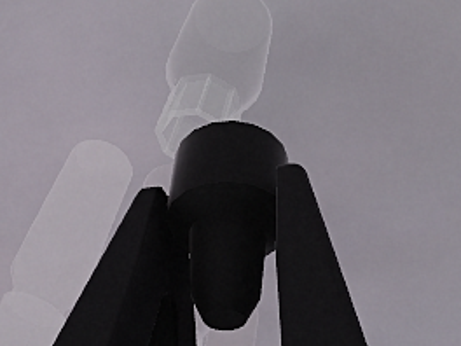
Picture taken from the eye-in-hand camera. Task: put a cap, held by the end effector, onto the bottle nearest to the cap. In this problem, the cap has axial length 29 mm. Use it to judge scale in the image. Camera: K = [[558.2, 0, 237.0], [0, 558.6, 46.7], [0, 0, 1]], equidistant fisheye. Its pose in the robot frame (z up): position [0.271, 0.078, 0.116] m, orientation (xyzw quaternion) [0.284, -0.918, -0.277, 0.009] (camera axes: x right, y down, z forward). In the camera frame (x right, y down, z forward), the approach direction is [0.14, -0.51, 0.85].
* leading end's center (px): (231, 163)
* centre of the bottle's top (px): (193, 139)
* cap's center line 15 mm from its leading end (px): (226, 235)
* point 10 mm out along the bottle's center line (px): (180, 179)
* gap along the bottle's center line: 7 mm
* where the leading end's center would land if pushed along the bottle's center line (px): (237, 138)
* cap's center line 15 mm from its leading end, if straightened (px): (216, 234)

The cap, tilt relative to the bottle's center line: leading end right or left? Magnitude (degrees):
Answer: 6 degrees left

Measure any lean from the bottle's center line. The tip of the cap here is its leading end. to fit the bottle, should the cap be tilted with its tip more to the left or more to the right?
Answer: right

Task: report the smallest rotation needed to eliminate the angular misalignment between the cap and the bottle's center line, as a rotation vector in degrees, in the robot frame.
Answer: [-3, 5, 0]

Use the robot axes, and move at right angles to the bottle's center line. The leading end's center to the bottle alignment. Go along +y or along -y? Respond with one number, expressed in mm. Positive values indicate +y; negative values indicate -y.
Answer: 5

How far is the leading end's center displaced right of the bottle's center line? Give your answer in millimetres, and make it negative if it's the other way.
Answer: 7

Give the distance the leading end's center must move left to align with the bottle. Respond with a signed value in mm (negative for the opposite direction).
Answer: 7

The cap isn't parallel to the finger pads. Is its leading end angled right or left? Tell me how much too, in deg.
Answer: 0 degrees

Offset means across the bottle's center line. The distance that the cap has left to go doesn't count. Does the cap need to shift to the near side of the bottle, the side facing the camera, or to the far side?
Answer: far

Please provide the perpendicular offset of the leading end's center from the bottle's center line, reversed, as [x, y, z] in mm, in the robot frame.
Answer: [5.9, 5.3, 0.0]
